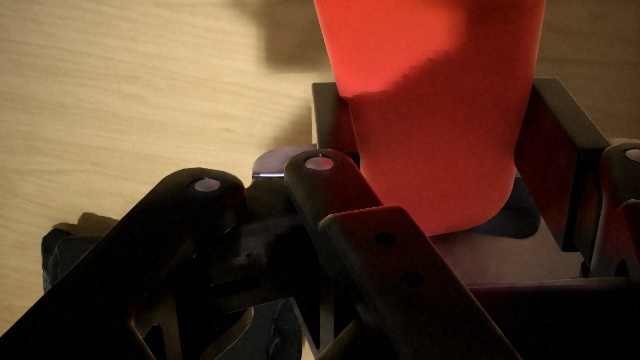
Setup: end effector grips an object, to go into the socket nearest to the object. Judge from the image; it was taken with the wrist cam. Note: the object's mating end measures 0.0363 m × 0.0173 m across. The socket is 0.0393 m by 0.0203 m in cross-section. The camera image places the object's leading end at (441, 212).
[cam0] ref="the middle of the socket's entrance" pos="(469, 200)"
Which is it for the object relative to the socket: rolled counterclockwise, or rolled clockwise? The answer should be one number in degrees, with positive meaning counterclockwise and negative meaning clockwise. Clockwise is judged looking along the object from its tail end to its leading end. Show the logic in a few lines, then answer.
Across its leading end, its midline runs from (406, 218) to (476, 205)
Matched to the socket, that would run from (406, 207) to (477, 216)
So it's rolled about 21° counterclockwise
So: 21
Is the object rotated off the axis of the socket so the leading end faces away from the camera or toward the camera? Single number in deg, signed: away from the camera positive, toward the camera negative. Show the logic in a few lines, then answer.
If it were straight, the object would be seen about 33° from end-on
It's seen about 29° from end-on
Its tail end leans 33 - 29 = 4° toward the camera, so its leading end points away from the camera
So: 4
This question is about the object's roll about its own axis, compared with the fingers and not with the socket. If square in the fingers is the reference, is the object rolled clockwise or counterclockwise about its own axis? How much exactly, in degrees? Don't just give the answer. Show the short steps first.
Across its leading end, its midline runs from (406, 218) to (476, 205)
Square in the fingers, that would run from (406, 216) to (477, 208)
So it's rolled about 5° counterclockwise
So: Counterclockwise, 5°
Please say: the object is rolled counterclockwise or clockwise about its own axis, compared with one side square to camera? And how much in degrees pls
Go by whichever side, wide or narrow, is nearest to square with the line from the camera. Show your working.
Across its leading end, its midline runs from (406, 218) to (476, 205)
Square to the camera, that would run from (406, 214) to (477, 210)
So it's rolled about 9° counterclockwise
So: Counterclockwise, 9°
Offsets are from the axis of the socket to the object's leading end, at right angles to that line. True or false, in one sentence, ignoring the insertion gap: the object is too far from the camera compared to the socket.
False, it is not too far from the camera.
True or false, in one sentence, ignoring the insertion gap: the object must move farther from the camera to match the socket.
True, it must move farther from the camera.
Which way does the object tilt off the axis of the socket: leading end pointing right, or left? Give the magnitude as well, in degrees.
Right, 1°
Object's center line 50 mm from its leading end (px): (434, 101)
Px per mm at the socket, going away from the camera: 3.0
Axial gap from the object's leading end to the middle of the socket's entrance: 1.4 mm
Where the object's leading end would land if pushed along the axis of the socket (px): (441, 215)
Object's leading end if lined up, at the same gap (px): (469, 198)
